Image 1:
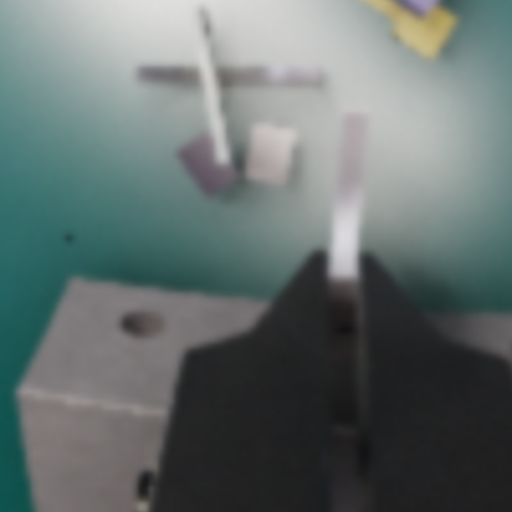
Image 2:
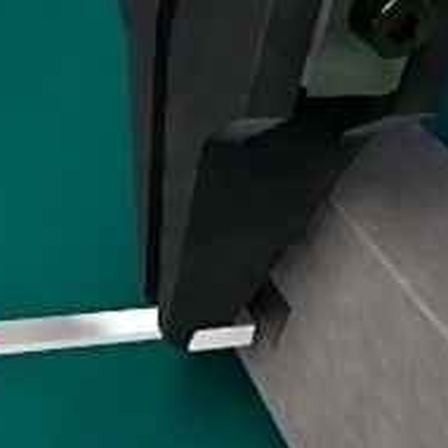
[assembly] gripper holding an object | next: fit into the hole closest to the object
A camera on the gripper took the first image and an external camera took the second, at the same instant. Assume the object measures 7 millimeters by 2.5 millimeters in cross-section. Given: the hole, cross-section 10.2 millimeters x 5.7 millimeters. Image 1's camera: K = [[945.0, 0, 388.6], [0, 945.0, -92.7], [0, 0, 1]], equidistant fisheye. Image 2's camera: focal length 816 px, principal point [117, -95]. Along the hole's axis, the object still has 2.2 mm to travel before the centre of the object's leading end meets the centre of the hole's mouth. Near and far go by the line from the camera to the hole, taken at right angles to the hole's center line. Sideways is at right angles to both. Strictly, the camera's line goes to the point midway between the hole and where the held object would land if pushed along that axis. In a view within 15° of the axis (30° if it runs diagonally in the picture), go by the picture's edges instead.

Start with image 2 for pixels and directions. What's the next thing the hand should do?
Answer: Swing the object's tail end 2.2° toward the top of the picture, pivoting on its leading end. Move the object 1.4 mm toward the top of the picture and 1.4 mm nearer to the camera. Then push it straight in.
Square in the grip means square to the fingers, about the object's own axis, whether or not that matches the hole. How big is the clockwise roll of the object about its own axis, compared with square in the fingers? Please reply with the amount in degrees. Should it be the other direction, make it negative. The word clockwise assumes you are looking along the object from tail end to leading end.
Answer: -0.2
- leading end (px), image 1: [338, 320]
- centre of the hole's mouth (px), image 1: [336, 343]
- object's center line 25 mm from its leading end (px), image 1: [354, 136]
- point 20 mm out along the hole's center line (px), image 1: [349, 204]
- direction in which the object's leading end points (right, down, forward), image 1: [-0.09, 0.99, 0.13]
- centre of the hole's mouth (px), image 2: [260, 294]
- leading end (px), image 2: [238, 309]
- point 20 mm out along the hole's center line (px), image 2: [90, 300]
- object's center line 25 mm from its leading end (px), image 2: [14, 330]
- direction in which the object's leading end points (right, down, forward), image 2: [0.93, 0.10, 0.36]
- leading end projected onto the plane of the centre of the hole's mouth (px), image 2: [255, 309]
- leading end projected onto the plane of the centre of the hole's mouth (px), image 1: [337, 334]
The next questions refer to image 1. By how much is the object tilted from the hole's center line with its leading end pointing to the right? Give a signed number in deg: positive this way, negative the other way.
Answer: 0.4
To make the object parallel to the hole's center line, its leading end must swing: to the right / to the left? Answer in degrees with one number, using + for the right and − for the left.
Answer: -0.4
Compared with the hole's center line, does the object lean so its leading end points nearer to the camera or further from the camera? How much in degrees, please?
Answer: nearer, 2.8°
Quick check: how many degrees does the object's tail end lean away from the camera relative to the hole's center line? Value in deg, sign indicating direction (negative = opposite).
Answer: 2.8
